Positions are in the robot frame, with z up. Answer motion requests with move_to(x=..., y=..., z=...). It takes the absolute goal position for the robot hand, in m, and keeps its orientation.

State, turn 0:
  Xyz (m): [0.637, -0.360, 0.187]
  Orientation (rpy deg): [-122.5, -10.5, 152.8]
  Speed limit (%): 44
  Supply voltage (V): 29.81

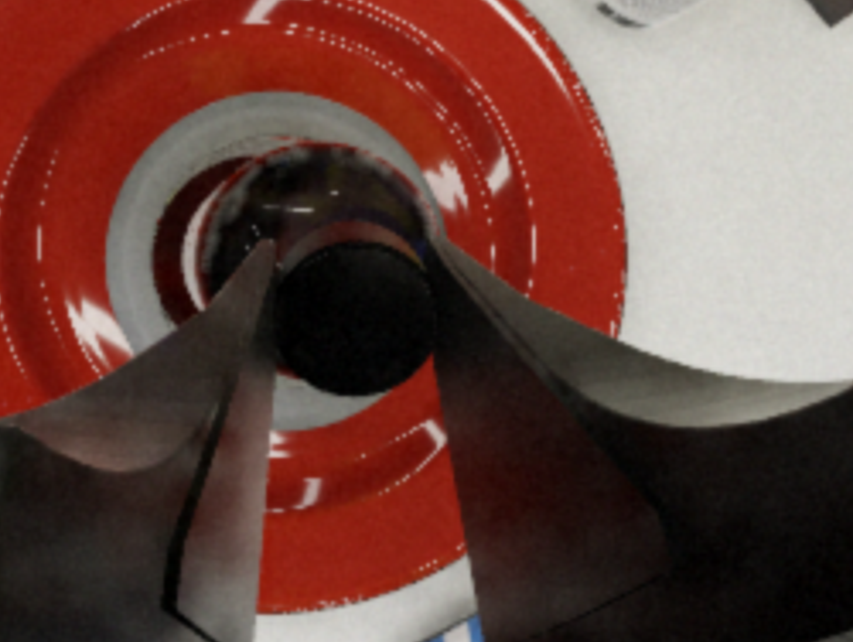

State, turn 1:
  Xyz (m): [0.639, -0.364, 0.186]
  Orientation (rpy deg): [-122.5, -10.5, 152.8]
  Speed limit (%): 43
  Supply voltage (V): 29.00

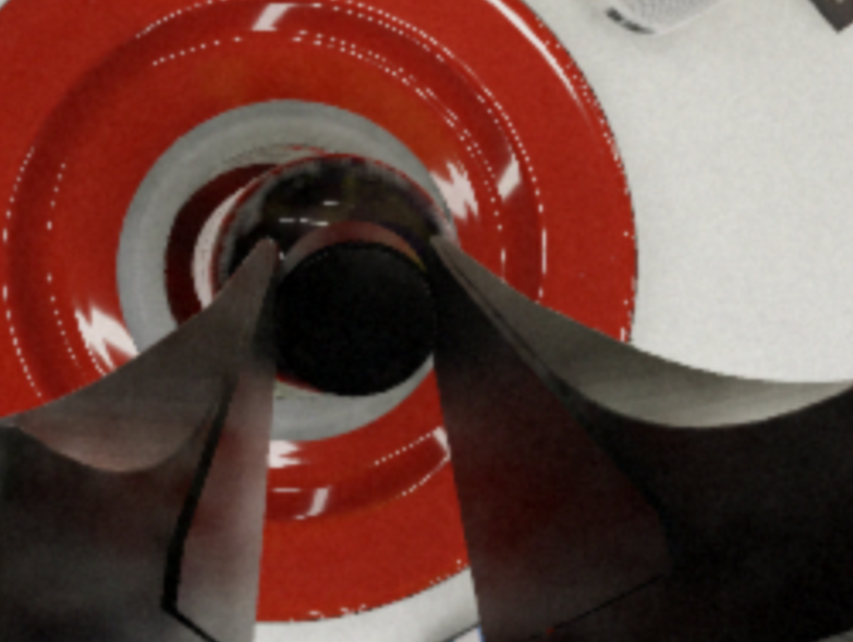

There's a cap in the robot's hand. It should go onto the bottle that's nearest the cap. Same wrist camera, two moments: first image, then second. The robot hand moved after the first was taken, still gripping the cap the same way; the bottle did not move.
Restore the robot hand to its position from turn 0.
move_to(x=0.637, y=-0.360, z=0.187)
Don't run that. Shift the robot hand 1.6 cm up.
move_to(x=0.639, y=-0.364, z=0.202)
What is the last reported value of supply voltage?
29.00 V
